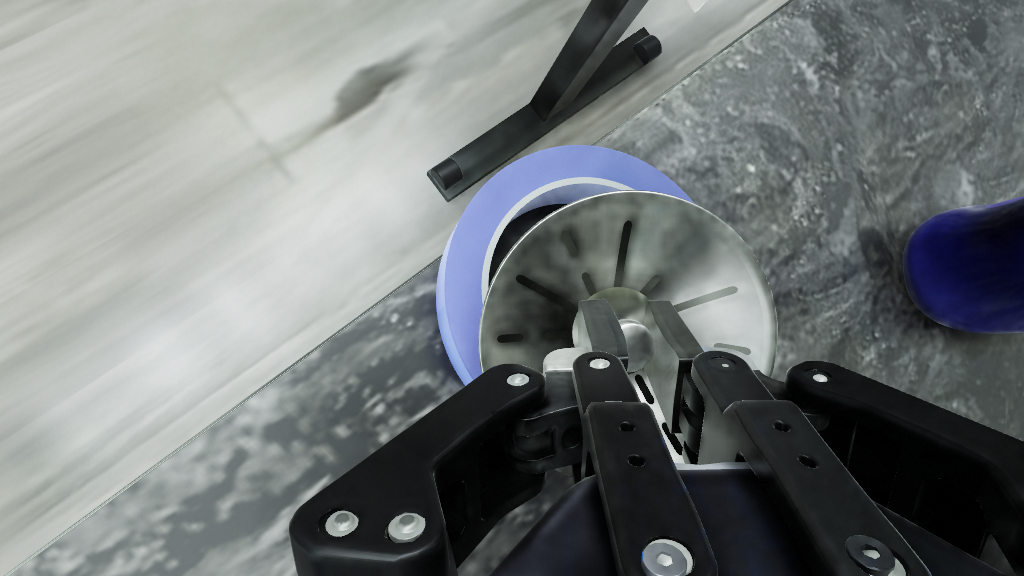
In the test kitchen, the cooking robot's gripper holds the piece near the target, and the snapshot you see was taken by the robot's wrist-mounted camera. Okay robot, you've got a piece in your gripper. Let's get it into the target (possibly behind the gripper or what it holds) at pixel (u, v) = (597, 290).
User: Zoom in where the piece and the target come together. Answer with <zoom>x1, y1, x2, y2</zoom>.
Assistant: <zoom>390, 66, 900, 576</zoom>
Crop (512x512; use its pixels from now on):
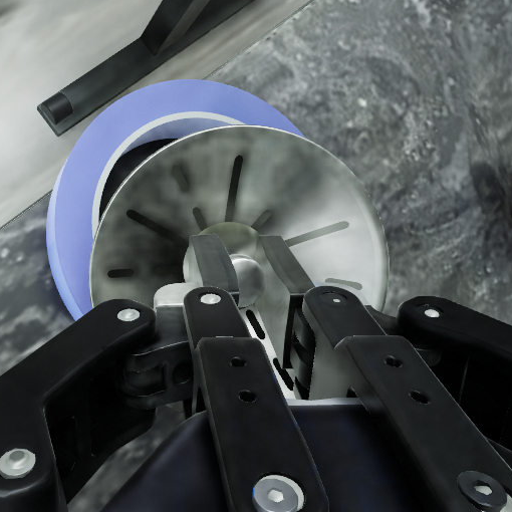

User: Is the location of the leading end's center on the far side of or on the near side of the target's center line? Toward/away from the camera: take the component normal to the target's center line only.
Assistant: near side

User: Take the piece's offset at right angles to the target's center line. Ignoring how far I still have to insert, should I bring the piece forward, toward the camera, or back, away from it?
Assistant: I should bring it back.

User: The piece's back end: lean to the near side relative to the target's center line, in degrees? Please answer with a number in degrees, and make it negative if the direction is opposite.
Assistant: 16.4

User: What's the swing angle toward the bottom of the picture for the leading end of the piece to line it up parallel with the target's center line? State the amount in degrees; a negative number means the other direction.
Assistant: 11.5

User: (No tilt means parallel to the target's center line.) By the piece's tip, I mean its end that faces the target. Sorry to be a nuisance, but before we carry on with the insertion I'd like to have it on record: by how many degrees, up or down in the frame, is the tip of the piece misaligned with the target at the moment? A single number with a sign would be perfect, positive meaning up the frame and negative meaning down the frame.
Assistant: +11.5°

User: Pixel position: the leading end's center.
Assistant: (227, 265)

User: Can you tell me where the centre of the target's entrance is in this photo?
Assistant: (207, 225)

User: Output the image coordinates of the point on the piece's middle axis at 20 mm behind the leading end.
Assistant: (242, 279)

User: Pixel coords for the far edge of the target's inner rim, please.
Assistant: (303, 201)

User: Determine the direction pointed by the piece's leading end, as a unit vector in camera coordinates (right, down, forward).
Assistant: [-0.03, -0.12, 0.99]

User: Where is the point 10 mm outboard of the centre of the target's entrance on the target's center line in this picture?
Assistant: (219, 221)

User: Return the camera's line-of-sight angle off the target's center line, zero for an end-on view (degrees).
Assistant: 24.4°

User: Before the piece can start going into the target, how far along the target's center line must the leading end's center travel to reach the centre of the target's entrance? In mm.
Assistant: 16.9 mm

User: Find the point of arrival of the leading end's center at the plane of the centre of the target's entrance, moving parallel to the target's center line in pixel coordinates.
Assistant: (206, 269)

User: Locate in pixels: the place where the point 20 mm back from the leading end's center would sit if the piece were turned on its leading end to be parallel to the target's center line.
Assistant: (258, 260)
